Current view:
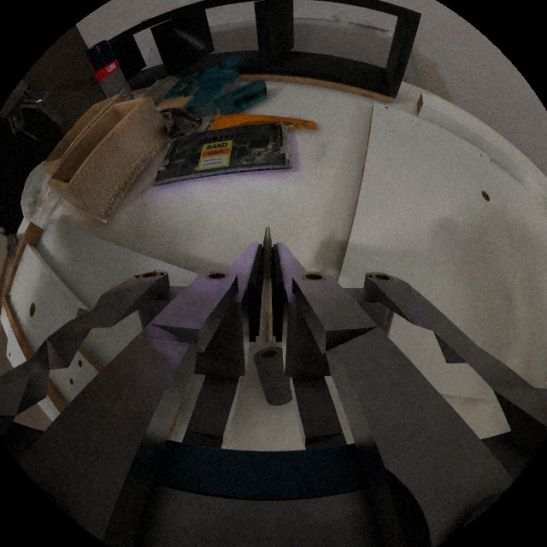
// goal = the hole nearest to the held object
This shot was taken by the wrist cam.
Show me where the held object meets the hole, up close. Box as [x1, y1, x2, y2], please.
[220, 280, 320, 380]
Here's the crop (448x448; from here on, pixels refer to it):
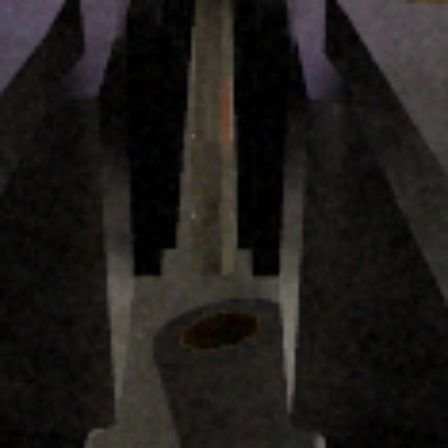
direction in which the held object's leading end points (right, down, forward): [-0.01, 0.99, 0.11]
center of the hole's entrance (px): (220, 330)
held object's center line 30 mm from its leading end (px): (213, 71)
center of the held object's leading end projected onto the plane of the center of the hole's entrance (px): (228, 330)
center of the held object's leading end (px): (212, 268)
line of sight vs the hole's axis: 64 deg
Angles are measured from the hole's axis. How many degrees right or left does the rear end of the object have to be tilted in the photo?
13° left.
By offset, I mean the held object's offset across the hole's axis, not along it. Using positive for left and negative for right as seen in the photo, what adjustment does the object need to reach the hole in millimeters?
+1 mm
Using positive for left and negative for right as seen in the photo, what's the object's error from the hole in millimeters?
-1 mm
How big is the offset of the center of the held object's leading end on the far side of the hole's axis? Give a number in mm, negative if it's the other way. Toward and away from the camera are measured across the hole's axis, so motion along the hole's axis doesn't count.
-1
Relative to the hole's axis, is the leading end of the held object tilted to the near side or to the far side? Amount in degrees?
far side, 2 deg
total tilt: 13 deg
